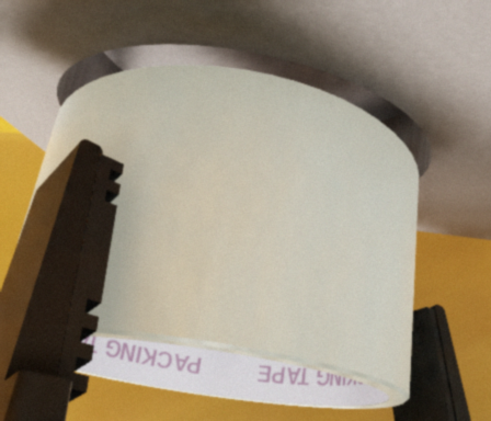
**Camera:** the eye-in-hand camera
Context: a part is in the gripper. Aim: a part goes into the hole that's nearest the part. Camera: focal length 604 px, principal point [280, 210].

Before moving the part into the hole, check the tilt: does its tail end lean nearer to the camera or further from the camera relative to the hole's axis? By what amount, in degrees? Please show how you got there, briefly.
If it were straight, the part would be seen about 72° from end-on
It's seen about 65° from end-on
Its tail end leans 72 - 65 = 7° nearer to the camera, so its leading end points further from the camera
So: Nearer, 7 degrees
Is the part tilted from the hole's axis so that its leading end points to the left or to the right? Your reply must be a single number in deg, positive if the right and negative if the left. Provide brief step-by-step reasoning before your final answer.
Leading end at [238, 171]
30 mm back along its center line: [217, 293]
If it were straight, that would be at [215, 296]
The difference has a component of 1.6 px to the right
At about 4.51 px/mm, that's 1.6 / 4.51 = 0.4 mm
Its tail end leans asin(0.4 / 30) = 1° that way, so its leading end points to the left
So: -1
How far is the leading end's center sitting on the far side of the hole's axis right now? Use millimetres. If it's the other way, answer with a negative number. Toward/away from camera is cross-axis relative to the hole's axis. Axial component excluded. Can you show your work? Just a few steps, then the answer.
Leading end at [238, 171], hole at [245, 144]
Gap along the axis ≈ 8.0 mm
Pushed straight in, it lands at [244, 140]
Its miss has a component of 2.9 px nearer to the camera
Scale that way ≈ 1.48 px/mm
Offset = 2.9 / 1.48 = 2.0 mm
So: -2.0
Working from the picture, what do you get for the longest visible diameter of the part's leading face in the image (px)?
367 px
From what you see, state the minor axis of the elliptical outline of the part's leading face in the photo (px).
163 px
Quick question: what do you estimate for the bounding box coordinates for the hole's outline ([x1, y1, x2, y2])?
[58, 44, 431, 201]
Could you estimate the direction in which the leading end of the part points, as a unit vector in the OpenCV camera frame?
[0.13, -0.92, 0.38]
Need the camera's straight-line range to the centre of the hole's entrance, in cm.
14.9 cm
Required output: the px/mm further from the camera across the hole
1.5
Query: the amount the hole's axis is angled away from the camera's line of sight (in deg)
69 degrees
